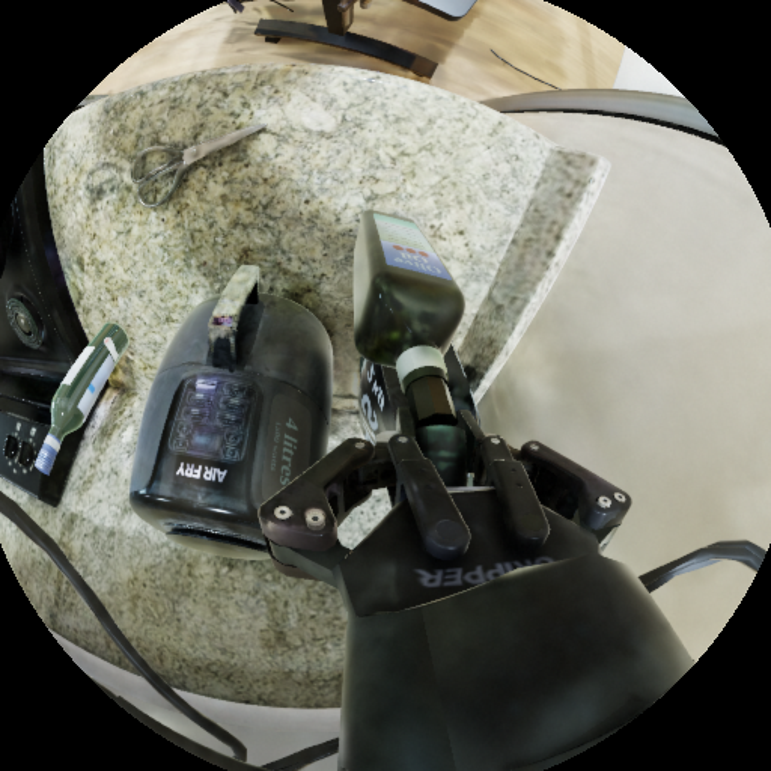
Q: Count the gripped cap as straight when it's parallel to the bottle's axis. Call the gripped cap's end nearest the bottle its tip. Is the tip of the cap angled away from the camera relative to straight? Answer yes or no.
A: no
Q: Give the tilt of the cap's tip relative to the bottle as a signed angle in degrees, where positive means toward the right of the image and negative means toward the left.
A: +12°
